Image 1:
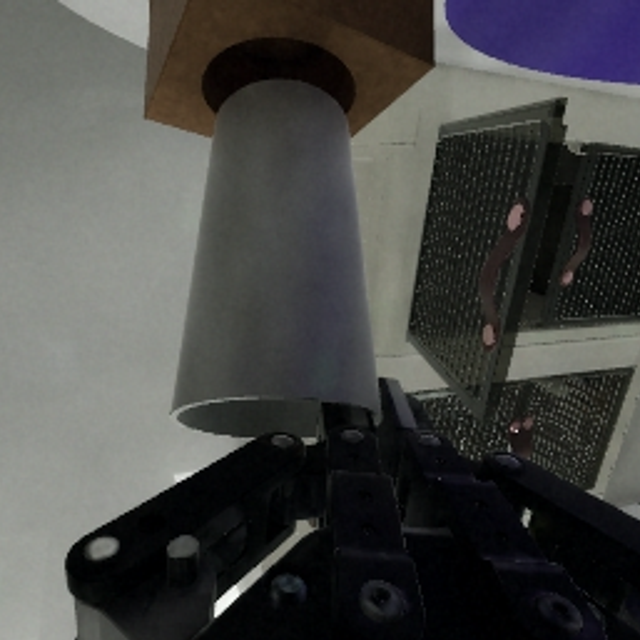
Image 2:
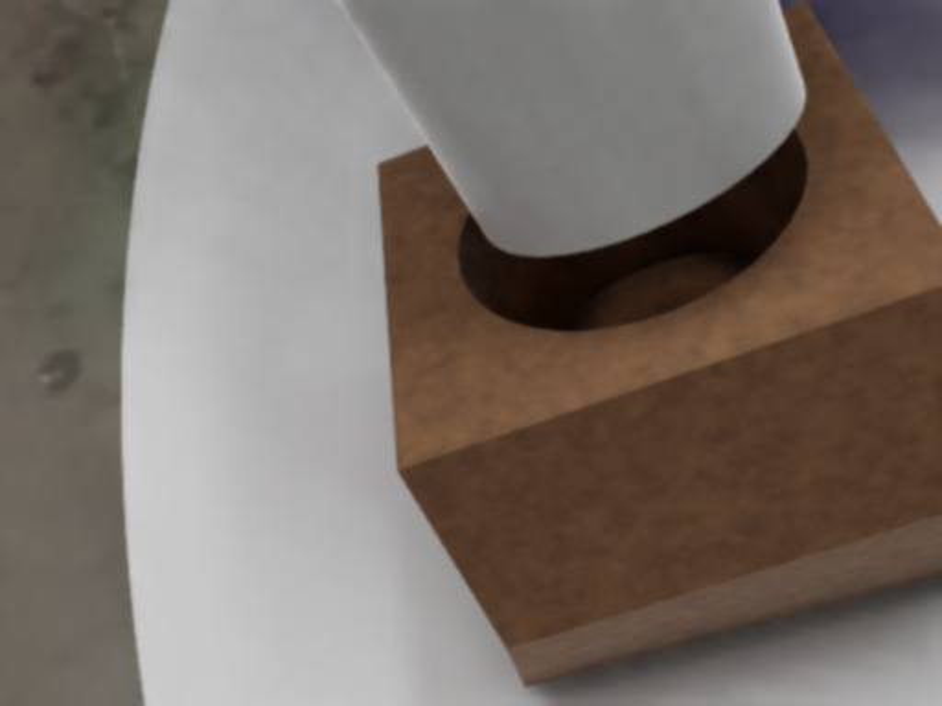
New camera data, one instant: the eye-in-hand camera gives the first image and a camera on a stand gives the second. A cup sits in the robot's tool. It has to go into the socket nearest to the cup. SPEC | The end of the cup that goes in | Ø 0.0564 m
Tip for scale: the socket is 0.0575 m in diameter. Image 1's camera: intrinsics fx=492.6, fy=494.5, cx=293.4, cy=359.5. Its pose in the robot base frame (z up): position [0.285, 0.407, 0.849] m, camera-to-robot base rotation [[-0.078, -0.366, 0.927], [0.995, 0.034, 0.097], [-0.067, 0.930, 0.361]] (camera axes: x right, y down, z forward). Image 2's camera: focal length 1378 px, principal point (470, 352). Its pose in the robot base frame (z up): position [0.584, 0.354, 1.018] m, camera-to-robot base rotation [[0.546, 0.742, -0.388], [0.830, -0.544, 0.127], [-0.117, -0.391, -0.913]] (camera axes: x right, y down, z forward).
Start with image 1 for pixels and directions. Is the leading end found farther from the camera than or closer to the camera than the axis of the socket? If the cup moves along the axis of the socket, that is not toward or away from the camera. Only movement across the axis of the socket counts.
farther
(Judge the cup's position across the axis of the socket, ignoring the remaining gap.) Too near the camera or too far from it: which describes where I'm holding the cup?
Too far from it.
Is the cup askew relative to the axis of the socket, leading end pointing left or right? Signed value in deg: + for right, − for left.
-0.4
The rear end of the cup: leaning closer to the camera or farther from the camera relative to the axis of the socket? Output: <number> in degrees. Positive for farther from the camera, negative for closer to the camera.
-12.2
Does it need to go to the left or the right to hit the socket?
left
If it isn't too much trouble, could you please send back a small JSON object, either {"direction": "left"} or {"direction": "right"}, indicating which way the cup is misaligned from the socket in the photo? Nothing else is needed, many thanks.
{"direction": "right"}
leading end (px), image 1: (281, 136)
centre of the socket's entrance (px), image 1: (278, 95)
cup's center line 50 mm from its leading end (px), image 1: (280, 249)
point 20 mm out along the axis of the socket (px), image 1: (277, 145)
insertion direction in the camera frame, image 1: [0.02, -0.99, 0.11]
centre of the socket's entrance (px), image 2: (625, 202)
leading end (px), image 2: (637, 154)
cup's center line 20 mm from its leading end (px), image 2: (583, 37)
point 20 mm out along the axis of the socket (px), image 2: (587, 101)
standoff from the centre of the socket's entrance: 11.9 mm
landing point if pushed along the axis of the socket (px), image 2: (659, 213)
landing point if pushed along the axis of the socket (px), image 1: (282, 107)
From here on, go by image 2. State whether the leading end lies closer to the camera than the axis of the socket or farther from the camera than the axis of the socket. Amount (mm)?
closer, 6.0 mm
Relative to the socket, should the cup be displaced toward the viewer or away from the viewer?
Away from the viewer
